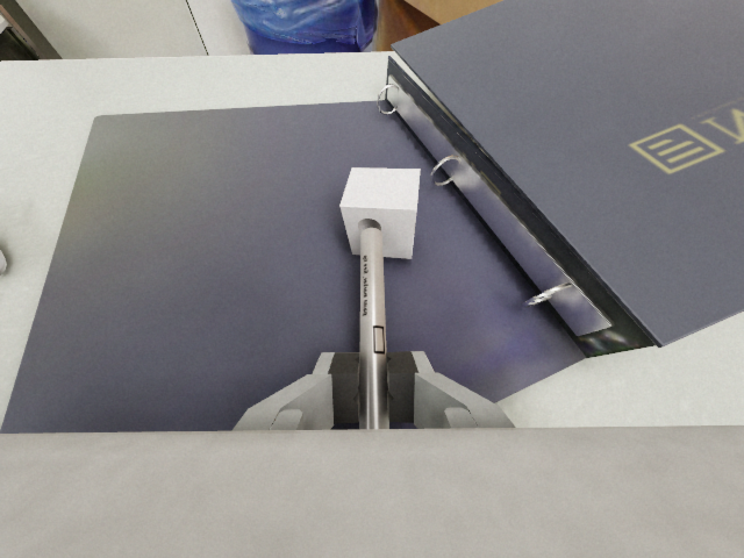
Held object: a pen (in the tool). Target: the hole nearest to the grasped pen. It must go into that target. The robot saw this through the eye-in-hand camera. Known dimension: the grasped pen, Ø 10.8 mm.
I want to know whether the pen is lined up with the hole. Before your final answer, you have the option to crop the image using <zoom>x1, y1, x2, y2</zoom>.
<zoom>290, 190, 410, 310</zoom>
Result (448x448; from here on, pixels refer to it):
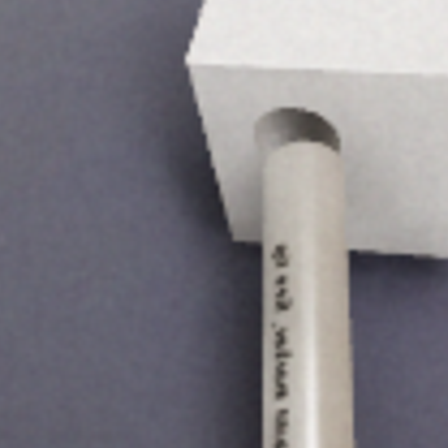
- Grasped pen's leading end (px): (304, 162)
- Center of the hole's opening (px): (296, 140)
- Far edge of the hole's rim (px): (290, 169)
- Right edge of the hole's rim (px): (340, 150)
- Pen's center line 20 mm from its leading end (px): (306, 290)
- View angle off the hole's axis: 48°
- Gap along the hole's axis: 6 mm
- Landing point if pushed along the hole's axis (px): (310, 132)
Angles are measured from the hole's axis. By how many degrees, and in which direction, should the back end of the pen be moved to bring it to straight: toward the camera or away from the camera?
3°, toward the camera
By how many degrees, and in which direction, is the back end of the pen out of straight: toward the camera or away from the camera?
3°, away from the camera
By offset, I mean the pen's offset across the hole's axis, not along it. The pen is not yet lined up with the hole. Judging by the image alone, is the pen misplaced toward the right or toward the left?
Toward the right
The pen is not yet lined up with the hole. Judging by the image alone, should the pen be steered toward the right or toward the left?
Toward the left
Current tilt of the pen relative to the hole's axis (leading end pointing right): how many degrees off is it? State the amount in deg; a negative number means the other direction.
-10
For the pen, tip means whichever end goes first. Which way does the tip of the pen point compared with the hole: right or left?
Left
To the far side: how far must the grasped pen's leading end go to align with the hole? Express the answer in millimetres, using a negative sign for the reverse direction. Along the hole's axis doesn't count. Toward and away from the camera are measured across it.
2
